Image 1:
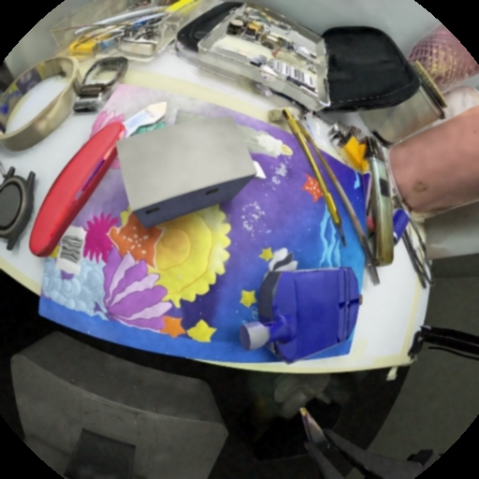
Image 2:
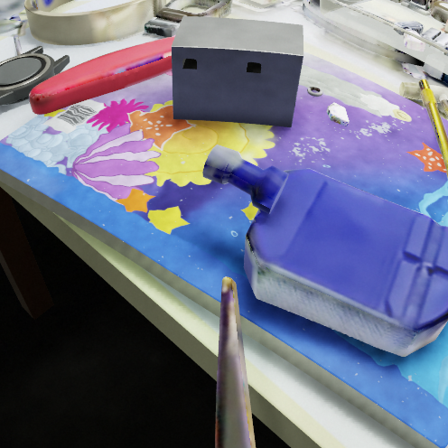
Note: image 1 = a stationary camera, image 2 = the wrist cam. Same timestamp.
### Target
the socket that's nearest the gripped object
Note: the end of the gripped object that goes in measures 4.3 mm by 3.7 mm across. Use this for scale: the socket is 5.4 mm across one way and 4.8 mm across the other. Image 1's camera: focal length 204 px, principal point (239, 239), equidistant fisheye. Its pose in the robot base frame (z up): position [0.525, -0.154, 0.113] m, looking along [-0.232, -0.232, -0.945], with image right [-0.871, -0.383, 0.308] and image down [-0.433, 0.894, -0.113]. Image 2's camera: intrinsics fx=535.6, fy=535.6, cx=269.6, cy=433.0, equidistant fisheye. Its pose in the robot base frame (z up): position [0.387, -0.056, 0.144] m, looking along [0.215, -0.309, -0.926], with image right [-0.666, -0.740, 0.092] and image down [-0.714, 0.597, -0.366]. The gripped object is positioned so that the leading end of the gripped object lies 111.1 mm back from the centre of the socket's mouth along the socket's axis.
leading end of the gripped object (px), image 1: (302, 410)
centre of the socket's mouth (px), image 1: (212, 191)
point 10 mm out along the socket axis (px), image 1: (221, 214)
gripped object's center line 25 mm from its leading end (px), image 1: (309, 423)
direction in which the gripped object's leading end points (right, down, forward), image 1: [-0.38, -0.88, -0.27]
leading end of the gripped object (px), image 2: (228, 277)
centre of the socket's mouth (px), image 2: (253, 67)
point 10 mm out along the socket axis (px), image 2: (252, 80)
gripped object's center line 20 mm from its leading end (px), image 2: (232, 360)
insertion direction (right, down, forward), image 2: [0.03, -0.93, 0.37]
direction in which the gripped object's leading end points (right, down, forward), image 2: [-0.06, -0.99, 0.13]
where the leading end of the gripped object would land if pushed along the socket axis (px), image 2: (254, 52)
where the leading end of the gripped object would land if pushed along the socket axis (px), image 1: (214, 185)

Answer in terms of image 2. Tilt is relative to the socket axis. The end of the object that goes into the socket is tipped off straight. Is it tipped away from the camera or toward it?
toward

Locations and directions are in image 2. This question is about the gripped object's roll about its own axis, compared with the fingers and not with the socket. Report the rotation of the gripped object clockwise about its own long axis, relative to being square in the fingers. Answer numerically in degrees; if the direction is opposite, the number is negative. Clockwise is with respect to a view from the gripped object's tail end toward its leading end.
-21

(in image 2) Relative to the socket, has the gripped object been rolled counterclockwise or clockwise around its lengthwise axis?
counterclockwise

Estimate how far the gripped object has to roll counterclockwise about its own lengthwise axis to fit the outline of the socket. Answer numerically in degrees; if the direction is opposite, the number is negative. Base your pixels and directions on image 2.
-22

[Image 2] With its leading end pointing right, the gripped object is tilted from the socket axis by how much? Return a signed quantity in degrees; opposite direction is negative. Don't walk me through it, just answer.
-7

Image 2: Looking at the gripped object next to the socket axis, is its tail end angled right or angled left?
right

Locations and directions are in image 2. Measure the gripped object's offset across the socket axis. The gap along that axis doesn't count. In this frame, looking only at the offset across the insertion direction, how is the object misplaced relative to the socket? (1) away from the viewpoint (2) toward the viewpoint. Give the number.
2

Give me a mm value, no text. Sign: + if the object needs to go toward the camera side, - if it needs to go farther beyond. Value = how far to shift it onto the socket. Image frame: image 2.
-6.8

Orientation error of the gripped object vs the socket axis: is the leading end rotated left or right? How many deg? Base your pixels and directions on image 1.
3° left

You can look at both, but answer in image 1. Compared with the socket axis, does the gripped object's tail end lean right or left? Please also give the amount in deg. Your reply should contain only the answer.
3° right

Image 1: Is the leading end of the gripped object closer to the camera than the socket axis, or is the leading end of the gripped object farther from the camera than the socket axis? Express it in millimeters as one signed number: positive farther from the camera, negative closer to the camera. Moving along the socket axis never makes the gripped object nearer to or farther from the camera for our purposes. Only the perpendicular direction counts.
-6.7

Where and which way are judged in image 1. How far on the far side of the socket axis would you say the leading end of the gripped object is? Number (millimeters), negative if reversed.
-6.7
